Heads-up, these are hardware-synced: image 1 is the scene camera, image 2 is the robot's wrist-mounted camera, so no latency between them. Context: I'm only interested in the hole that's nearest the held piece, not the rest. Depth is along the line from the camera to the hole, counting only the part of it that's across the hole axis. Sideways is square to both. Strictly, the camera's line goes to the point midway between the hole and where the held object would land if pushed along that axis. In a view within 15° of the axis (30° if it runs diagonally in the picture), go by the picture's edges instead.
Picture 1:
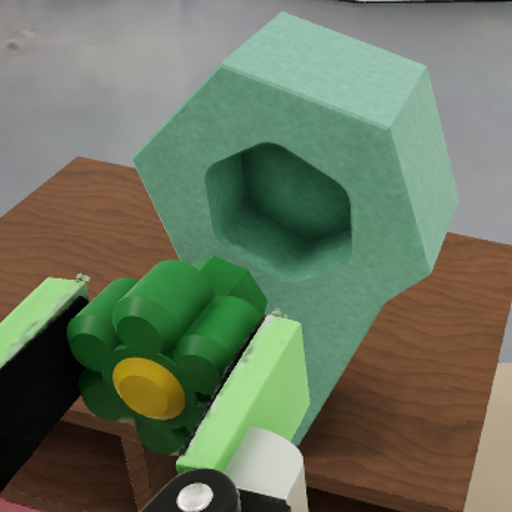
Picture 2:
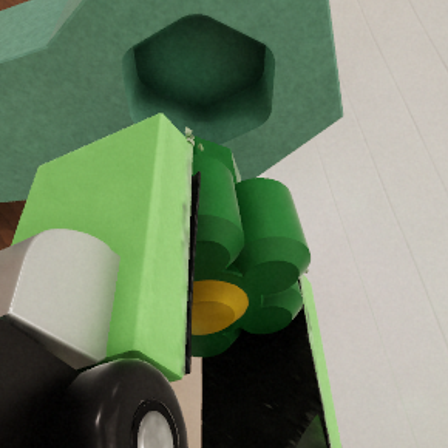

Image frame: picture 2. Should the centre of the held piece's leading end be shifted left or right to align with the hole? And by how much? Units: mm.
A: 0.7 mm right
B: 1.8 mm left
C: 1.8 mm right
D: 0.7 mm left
C
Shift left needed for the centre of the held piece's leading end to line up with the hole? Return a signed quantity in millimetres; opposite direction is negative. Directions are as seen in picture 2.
-1.8
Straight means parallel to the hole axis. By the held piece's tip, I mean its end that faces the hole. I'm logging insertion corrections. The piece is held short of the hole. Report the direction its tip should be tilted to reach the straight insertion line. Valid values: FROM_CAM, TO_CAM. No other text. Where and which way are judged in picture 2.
TO_CAM
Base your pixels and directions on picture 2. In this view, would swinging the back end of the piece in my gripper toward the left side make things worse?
No
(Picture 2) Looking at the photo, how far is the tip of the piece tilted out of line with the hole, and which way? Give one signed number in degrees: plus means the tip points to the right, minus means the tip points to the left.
-4°
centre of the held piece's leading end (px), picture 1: (224, 296)
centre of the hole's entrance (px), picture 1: (278, 216)
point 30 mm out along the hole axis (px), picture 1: (227, 288)
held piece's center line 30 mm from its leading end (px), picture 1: (154, 382)
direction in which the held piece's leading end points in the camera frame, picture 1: [0.24, -0.48, 0.84]
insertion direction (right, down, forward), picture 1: [0.25, -0.55, 0.80]
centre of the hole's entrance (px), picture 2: (199, 90)
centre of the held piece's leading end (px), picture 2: (190, 174)
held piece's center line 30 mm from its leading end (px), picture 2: (201, 296)
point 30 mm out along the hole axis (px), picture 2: (199, 170)
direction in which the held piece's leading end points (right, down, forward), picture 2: [-0.10, -0.64, 0.76]
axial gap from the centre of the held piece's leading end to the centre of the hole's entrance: 30.9 mm
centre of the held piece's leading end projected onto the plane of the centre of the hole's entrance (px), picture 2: (192, 91)
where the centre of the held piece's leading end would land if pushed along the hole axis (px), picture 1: (277, 222)
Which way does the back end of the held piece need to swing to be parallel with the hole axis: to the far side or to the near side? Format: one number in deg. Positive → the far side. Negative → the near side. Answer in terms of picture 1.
4
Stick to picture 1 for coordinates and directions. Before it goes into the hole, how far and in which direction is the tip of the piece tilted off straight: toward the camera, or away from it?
4° away from the camera
